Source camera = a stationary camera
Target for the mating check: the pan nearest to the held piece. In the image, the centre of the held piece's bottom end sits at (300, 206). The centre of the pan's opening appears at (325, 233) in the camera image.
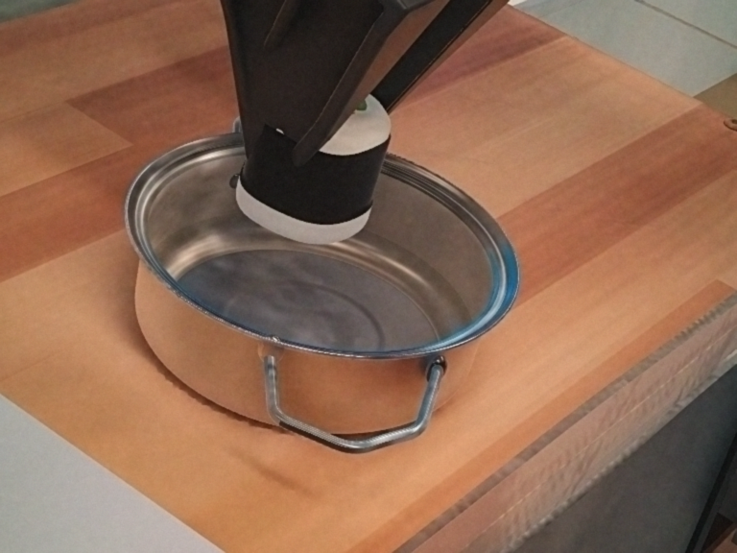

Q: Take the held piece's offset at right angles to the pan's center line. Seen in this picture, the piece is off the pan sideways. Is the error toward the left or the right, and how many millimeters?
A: Toward the left, 7.4 mm
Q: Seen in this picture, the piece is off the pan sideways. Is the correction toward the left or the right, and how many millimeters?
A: Toward the right, 7.4 mm
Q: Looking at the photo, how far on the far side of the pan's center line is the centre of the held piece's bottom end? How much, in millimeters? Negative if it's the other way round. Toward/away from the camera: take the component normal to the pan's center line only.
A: +4.8
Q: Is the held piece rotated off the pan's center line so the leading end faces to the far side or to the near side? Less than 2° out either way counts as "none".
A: none
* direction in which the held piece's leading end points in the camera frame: [-0.25, 0.80, 0.54]
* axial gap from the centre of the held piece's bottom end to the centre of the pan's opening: 3.0 mm
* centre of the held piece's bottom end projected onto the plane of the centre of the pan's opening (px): (298, 217)
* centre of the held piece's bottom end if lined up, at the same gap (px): (328, 223)
